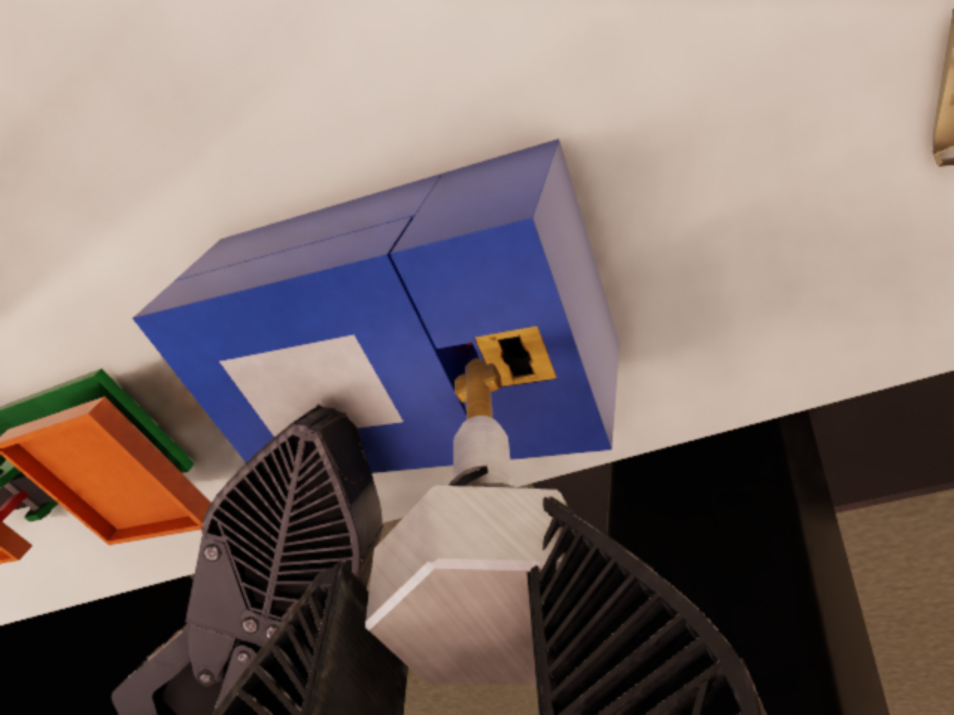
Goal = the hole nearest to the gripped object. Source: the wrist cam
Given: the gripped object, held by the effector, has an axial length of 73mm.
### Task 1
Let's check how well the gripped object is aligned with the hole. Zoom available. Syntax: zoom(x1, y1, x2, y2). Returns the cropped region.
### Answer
zoom(380, 270, 610, 500)
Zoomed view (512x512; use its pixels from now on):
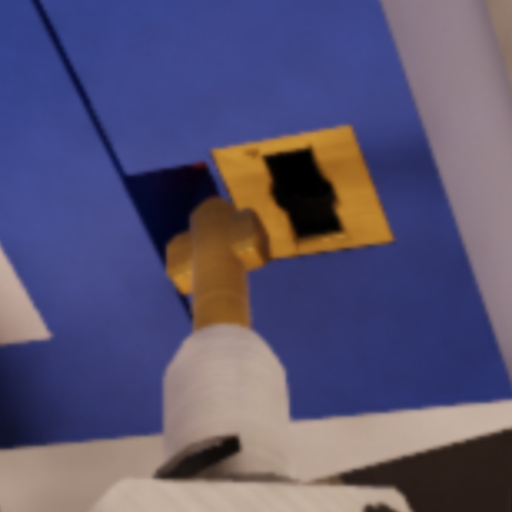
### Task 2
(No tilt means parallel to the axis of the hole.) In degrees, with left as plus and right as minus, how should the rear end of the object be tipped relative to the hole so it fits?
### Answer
+13°
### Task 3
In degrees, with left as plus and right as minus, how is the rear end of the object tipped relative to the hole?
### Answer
-13°
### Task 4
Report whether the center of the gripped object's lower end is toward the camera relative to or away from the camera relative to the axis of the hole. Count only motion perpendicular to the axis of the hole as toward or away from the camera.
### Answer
Toward
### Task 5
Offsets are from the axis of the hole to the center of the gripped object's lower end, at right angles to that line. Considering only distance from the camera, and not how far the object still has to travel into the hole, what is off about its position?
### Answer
It is too close to the camera
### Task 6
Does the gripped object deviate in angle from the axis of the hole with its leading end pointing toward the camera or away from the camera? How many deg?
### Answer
Away, 5 deg
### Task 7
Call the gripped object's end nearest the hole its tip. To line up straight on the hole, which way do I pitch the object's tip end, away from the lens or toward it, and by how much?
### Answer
Toward the lens, 5°
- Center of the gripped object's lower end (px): (215, 205)
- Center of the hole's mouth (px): (302, 196)
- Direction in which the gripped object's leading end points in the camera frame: [-0.03, -0.60, 0.80]
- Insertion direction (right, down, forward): [0.22, -0.61, 0.76]
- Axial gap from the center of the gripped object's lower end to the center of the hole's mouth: 9.7 mm
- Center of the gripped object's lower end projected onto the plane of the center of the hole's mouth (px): (233, 155)
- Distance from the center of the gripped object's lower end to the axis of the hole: 9.9 mm
